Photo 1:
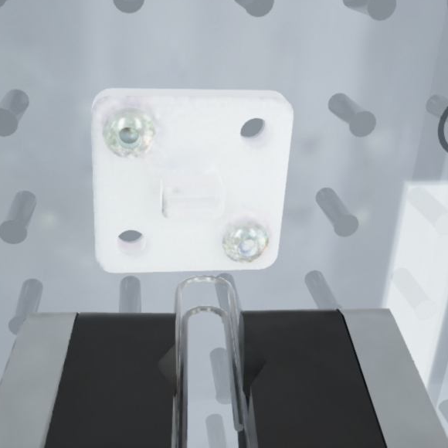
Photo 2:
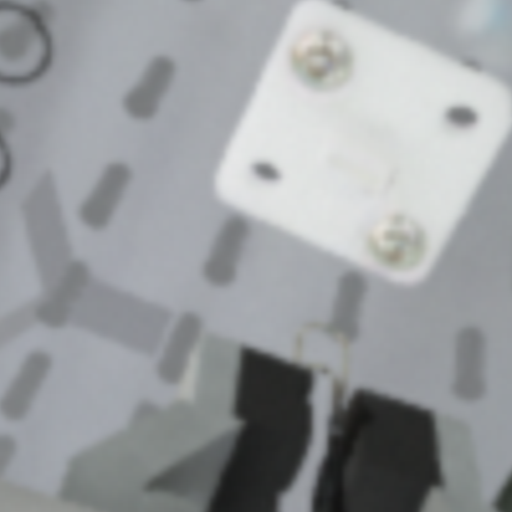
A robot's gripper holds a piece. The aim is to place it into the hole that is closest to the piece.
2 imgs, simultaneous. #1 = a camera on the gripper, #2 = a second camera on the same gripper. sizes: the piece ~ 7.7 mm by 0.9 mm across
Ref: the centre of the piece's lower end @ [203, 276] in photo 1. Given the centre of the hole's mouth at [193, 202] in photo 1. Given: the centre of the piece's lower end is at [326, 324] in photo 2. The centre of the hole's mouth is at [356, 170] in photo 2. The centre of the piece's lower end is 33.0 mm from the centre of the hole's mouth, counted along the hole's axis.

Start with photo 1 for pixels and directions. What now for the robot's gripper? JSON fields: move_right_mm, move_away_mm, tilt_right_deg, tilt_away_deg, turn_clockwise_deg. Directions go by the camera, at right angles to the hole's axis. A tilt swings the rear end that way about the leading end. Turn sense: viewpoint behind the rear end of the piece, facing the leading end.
{"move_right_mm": 0.9, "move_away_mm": 6.1, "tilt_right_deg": 4, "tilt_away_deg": 7, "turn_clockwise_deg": 2}
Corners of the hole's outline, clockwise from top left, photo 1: [169, 198], [218, 197], [217, 207], [168, 208]
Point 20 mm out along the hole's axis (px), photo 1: [206, 259]
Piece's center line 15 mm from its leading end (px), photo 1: [206, 342]
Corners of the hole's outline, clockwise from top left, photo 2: [331, 152], [386, 178], [380, 189], [326, 163]
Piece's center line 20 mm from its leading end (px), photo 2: [311, 438]
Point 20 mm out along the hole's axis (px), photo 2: [340, 236]
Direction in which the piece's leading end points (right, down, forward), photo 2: [0.12, -0.48, 0.87]
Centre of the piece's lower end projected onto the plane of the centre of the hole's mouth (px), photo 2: [354, 203]
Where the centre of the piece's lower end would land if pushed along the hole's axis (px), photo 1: [183, 176]
